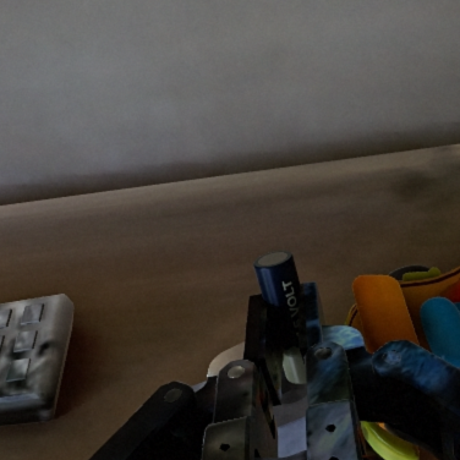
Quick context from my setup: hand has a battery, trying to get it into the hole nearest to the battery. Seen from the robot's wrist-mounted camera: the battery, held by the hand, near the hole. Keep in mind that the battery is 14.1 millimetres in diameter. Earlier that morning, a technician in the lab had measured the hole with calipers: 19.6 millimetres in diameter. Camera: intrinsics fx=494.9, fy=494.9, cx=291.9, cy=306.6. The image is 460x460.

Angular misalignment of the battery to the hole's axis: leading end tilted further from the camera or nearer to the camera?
Nearer
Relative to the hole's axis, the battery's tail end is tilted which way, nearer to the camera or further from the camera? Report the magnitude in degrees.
Further, 5°
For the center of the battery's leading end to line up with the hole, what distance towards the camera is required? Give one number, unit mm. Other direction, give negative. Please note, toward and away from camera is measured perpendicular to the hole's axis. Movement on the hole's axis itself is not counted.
+0.4
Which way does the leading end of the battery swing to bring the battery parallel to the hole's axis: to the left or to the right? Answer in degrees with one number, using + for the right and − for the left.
0
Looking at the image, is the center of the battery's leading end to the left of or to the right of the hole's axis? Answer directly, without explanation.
Right
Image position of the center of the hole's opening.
(288, 386)
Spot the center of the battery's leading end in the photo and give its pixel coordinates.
(304, 375)
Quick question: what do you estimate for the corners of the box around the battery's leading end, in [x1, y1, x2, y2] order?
[287, 365, 322, 386]
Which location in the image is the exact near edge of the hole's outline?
(293, 402)
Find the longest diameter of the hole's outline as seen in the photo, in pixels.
50 px
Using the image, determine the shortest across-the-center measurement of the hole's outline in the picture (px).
33 px
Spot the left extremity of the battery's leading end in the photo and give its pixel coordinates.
(287, 380)
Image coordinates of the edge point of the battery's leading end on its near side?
(307, 385)
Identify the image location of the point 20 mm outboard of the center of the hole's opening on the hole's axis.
(276, 346)
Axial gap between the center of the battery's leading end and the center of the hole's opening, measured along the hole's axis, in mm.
2.5 mm
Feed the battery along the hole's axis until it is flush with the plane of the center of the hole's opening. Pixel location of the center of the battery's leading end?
(305, 380)
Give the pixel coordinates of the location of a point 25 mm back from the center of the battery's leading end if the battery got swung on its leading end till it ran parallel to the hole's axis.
(290, 324)
